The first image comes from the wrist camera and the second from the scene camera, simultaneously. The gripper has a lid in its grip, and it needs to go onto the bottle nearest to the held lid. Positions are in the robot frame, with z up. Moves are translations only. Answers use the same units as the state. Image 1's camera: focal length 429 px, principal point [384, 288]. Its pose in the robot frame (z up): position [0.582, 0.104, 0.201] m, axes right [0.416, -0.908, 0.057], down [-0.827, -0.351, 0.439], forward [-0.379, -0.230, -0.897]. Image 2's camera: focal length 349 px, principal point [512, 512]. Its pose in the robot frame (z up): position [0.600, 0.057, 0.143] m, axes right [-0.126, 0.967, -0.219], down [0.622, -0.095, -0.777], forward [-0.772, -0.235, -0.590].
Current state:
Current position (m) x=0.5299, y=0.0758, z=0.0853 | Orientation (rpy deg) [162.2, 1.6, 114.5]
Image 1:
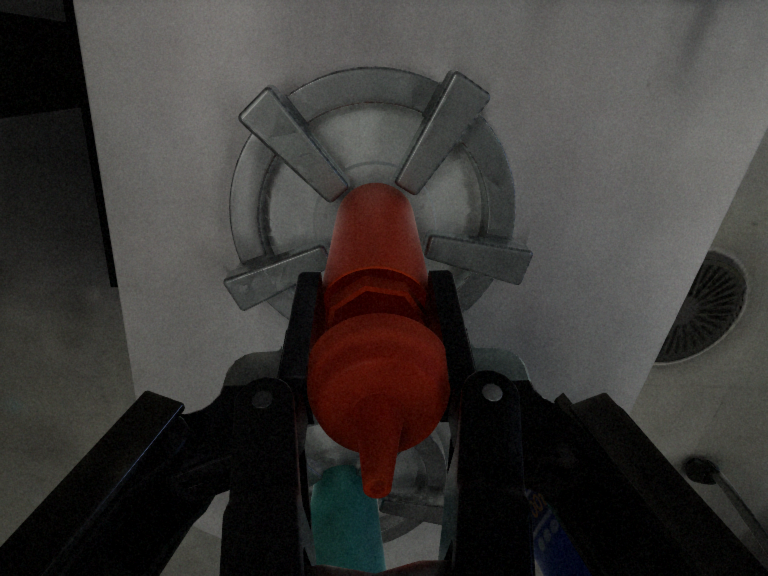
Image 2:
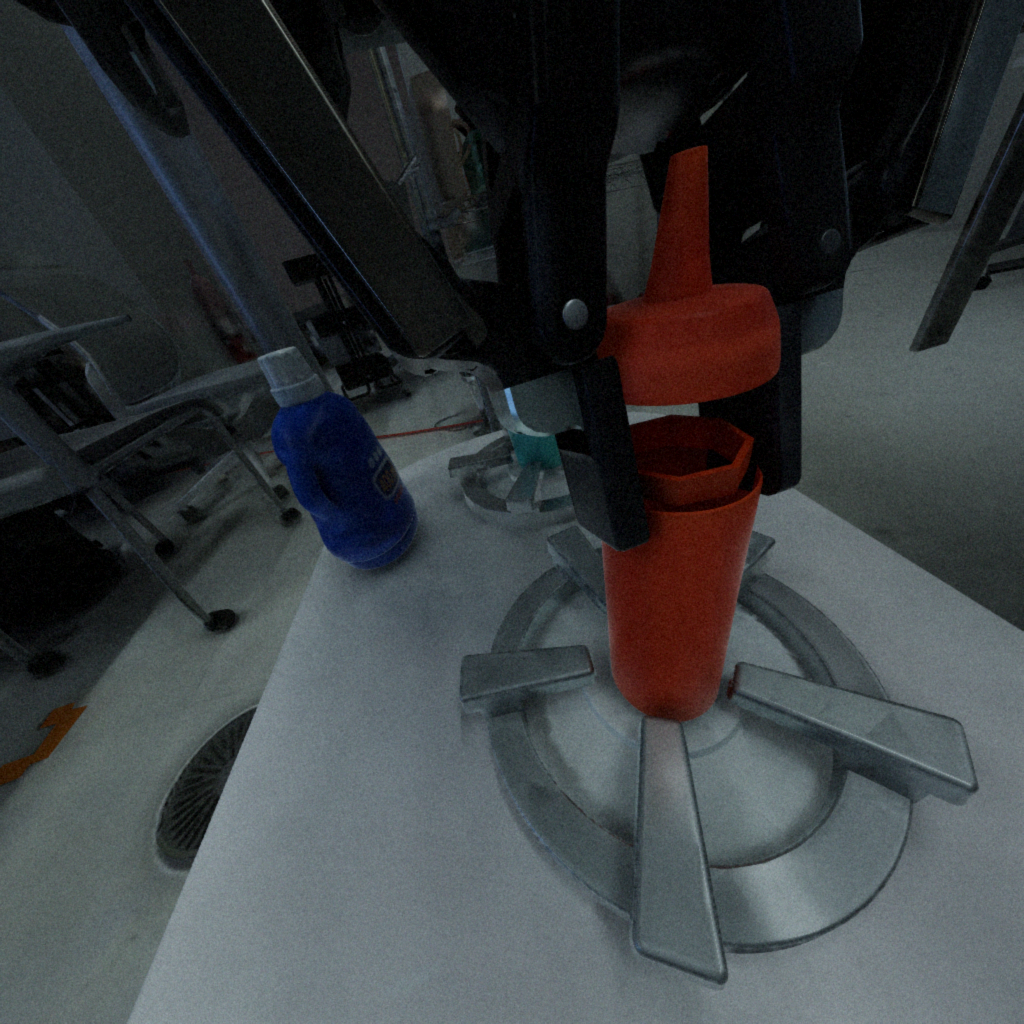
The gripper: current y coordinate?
0.0758

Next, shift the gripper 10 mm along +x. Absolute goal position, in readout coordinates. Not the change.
x=0.5399, y=0.0758, z=0.0853

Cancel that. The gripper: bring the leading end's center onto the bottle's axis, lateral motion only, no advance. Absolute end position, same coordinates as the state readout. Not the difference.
x=0.5324, y=0.0769, z=0.0853
